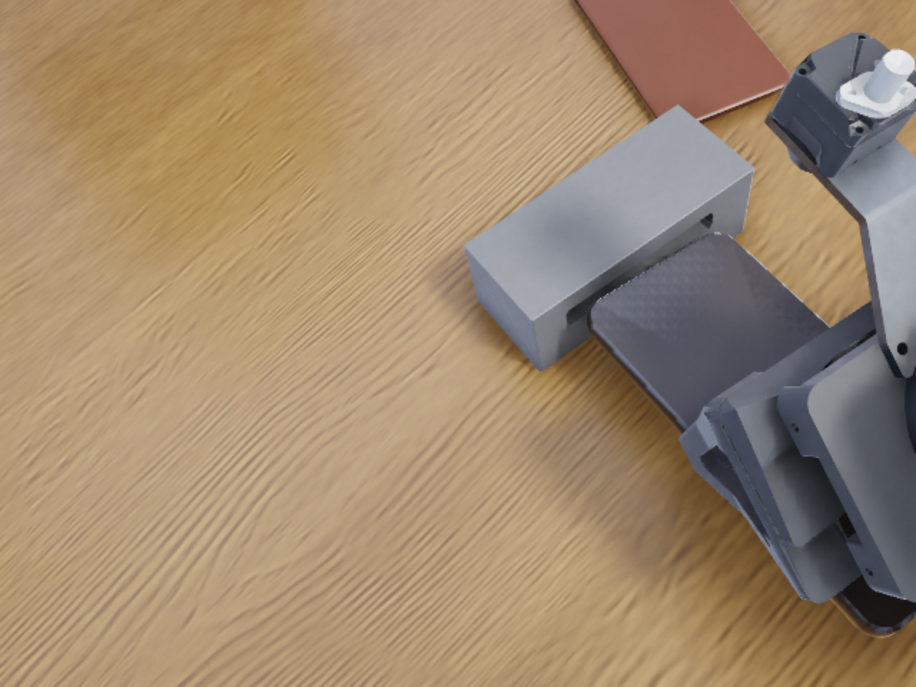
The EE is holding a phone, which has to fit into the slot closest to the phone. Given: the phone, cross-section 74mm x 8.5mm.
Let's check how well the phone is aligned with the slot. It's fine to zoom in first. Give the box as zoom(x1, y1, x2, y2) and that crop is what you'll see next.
zoom(480, 110, 810, 440)
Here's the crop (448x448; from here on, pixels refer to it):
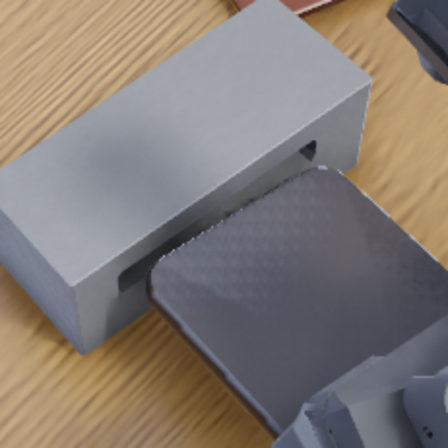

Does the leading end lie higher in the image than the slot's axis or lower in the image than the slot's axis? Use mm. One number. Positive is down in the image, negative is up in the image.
-1.5

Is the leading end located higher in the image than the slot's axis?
yes

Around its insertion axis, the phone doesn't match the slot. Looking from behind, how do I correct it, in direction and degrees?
Counter-clockwise by 6°

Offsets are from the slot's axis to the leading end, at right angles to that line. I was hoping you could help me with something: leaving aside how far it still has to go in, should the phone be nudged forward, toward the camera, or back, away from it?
back

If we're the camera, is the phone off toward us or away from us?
toward us

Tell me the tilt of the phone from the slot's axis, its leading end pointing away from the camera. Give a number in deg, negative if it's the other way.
-1
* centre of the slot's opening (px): (218,215)
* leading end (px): (230,220)
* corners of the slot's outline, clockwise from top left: (116,275), (317,137), (314,159), (119,295)
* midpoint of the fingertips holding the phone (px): (391,393)
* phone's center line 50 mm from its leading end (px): (346,337)
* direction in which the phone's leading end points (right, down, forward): [-0.55, -0.69, 0.47]
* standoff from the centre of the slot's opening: 6.2 mm
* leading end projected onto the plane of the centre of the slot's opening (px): (217,207)
